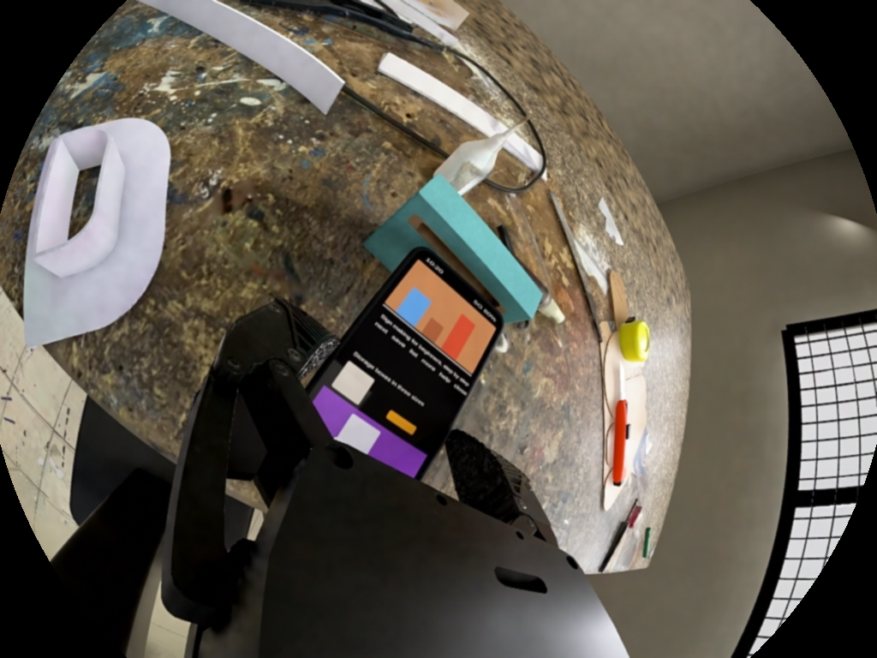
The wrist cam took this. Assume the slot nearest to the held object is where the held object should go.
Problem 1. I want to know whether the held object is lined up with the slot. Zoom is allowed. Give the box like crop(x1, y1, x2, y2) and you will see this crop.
crop(250, 90, 660, 500)
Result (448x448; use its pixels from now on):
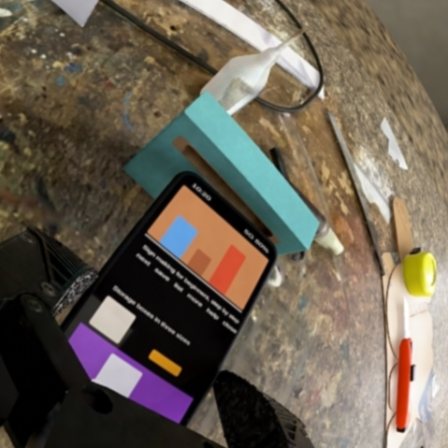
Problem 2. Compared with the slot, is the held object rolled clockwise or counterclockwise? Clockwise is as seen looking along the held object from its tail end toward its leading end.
counterclockwise
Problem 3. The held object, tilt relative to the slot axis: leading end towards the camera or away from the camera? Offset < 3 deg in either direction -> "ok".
ok
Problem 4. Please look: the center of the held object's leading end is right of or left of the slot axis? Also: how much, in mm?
right, 8 mm
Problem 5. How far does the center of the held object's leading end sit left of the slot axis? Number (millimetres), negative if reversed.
-8
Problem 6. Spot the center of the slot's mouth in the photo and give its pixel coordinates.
(229, 194)
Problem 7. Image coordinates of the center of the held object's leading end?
(233, 210)
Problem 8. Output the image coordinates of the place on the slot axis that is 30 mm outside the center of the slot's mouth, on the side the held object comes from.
(206, 227)
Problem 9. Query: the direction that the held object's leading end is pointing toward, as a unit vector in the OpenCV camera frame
[0.48, -0.76, 0.44]
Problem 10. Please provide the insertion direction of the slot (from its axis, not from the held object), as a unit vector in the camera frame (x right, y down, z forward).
[0.47, -0.76, 0.44]
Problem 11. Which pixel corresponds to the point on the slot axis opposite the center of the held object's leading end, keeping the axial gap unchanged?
(221, 205)
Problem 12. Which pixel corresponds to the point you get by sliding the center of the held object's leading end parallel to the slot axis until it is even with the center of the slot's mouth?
(240, 199)
